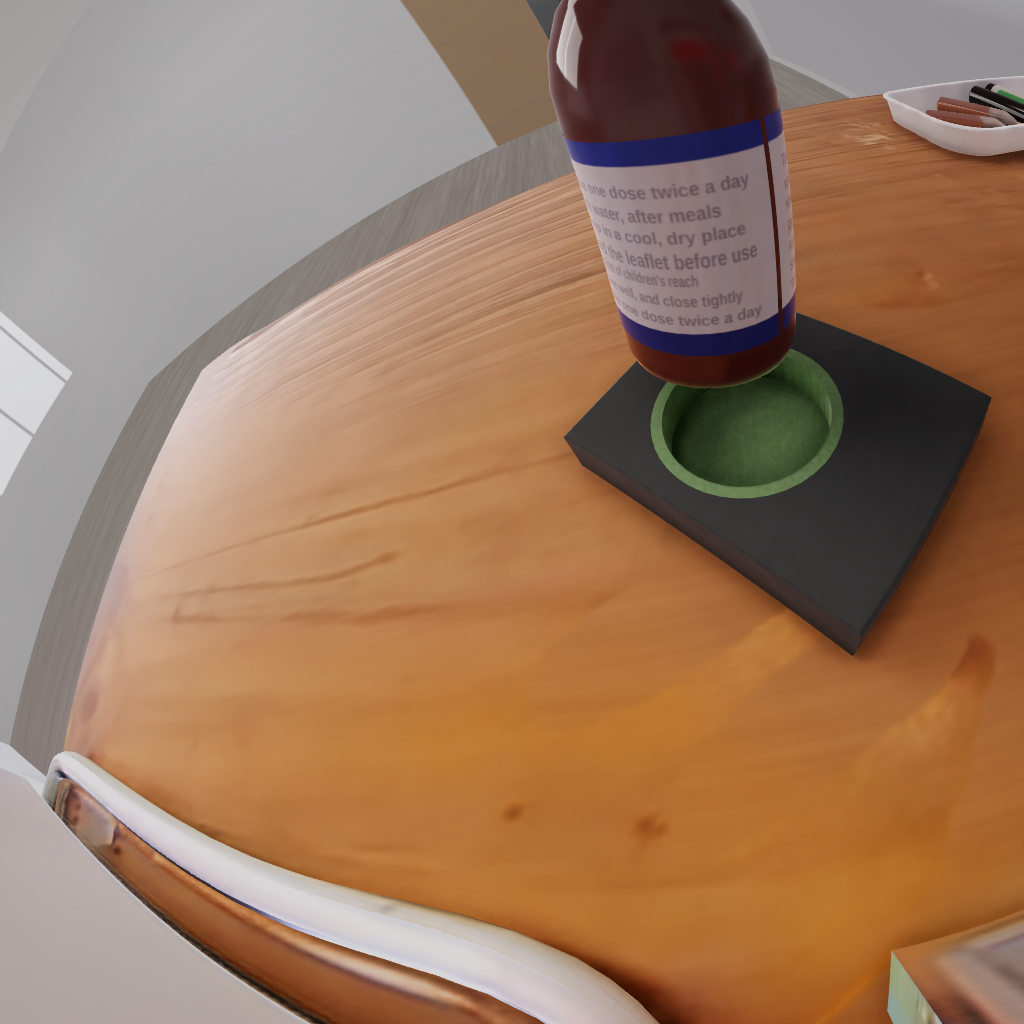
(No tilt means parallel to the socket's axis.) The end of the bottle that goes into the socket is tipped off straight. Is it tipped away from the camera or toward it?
toward

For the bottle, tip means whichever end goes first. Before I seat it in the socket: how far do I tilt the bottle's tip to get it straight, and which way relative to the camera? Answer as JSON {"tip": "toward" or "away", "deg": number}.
{"tip": "away", "deg": 5}

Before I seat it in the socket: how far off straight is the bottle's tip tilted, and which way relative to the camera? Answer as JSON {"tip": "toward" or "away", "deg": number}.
{"tip": "toward", "deg": 5}

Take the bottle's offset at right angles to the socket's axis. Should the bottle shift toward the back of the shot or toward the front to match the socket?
Toward the front

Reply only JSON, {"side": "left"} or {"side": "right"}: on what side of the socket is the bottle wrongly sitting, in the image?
{"side": "left"}

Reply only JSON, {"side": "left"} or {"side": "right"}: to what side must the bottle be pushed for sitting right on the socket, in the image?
{"side": "right"}

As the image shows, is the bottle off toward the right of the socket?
No

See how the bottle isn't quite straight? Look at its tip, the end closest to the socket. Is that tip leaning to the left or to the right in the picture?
Left
